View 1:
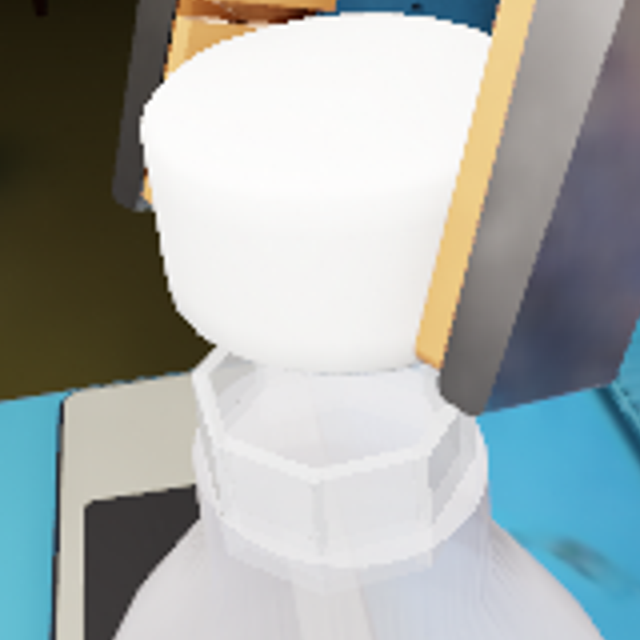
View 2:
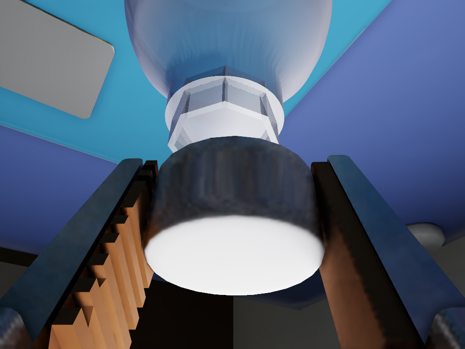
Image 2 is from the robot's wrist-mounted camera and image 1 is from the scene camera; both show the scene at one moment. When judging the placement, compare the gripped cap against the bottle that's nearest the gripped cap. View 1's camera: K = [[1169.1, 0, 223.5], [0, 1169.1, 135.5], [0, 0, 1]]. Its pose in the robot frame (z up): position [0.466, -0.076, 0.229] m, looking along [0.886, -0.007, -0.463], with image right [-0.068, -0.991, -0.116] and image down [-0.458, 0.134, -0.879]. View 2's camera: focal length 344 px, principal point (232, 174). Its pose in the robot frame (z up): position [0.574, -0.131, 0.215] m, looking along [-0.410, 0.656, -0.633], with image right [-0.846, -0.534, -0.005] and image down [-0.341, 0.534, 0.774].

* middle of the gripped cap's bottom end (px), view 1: (352, 263)
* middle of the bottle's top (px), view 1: (330, 378)
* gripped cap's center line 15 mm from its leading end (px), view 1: (337, 98)
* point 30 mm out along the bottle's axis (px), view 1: (301, 66)
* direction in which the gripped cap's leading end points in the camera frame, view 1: [0.13, 0.88, 0.46]
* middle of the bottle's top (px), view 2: (224, 146)
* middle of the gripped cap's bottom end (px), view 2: (234, 187)
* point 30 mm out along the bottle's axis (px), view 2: (220, 278)
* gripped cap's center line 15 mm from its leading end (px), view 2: (233, 259)
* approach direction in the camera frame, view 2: [0.00, -0.77, 0.63]
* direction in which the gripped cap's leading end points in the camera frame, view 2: [0.01, -0.78, 0.63]
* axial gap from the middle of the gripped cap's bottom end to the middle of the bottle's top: 12.4 mm
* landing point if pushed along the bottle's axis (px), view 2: (234, 141)
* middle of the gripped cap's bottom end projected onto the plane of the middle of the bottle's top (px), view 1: (362, 382)
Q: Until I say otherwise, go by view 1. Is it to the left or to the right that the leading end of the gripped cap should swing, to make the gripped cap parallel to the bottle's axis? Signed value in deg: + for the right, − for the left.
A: -1
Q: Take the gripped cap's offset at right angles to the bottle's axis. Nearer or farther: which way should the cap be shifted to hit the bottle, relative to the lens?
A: Farther
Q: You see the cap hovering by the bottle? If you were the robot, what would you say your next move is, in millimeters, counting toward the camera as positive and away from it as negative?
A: -0.8 mm
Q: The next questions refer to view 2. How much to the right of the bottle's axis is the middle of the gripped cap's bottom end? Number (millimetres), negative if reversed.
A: 2.3
